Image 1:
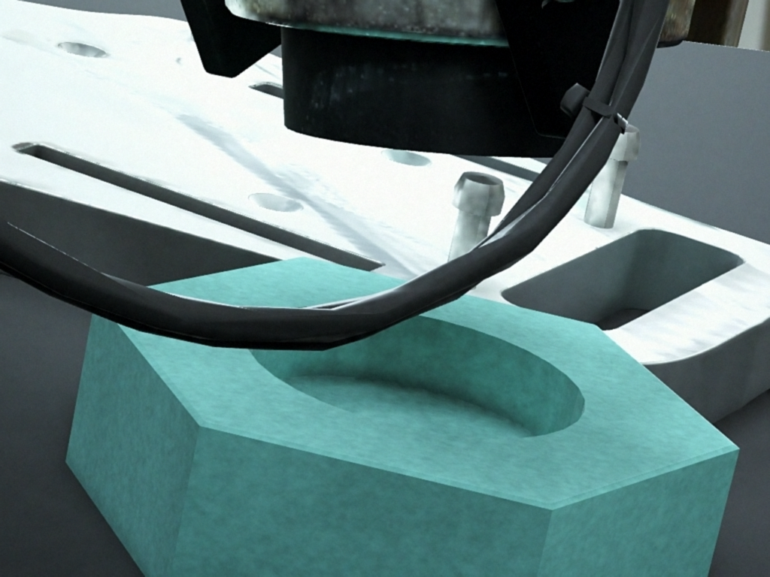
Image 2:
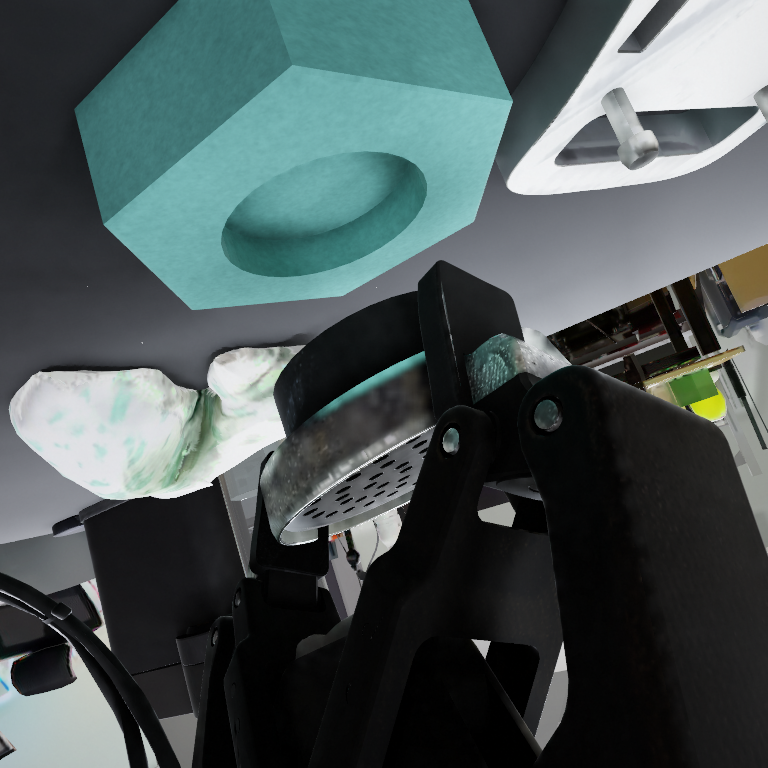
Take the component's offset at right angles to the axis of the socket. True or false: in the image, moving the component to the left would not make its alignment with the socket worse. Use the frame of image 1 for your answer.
False
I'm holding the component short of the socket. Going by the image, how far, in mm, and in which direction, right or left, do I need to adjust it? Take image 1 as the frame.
3 mm, right
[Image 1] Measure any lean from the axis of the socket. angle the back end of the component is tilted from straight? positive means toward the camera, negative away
-9°
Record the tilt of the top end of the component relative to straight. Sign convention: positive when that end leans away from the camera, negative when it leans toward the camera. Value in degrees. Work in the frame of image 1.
9°
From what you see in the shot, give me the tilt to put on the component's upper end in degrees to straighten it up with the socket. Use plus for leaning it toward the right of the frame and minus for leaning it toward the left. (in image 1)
8°
